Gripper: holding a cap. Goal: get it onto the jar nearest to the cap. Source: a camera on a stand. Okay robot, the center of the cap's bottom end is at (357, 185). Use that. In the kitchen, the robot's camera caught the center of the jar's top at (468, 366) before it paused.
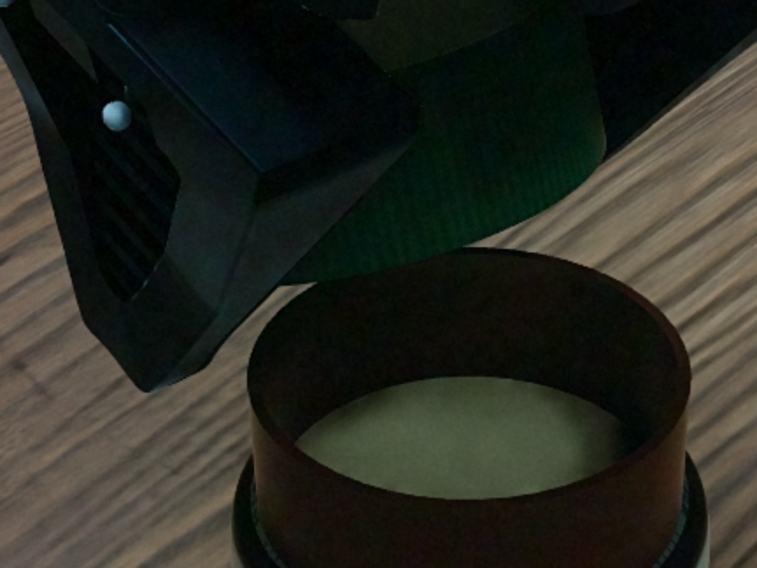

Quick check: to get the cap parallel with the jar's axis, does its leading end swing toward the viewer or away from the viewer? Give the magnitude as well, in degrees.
12 degrees away

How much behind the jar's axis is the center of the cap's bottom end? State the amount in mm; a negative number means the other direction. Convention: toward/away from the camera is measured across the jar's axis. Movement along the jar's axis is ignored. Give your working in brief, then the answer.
Leading end at (357, 185), jar at (468, 366)
Gap along the axis ≈ 18.1 mm
Pushed straight on, it lands at (362, 297)
Its miss has a component of 71.8 px away from the viewer
Scale that way ≈ 4.18 px/mm
Offset = 71.8 / 4.18 = 17.2 mm
Answer: 17.2

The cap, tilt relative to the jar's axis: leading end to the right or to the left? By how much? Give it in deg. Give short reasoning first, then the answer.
Leading end at (357, 185)
10 mm back along its center line: (341, 115)
If it were straight, that would be at (354, 119)
The difference has a component of 13.2 px to the left
At about 7.56 px/mm, that's 13.2 / 7.56 = 1.7 mm
Its back end leans asin(1.7 / 10) = 10° that way, so its leading end points to the right
Answer: 10 degrees right
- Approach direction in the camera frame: [0.02, 0.81, 0.59]
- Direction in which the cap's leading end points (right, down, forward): [0.20, 0.89, 0.41]
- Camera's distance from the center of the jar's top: 26.3 cm
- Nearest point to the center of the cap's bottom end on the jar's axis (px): (467, 251)
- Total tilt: 15 degrees
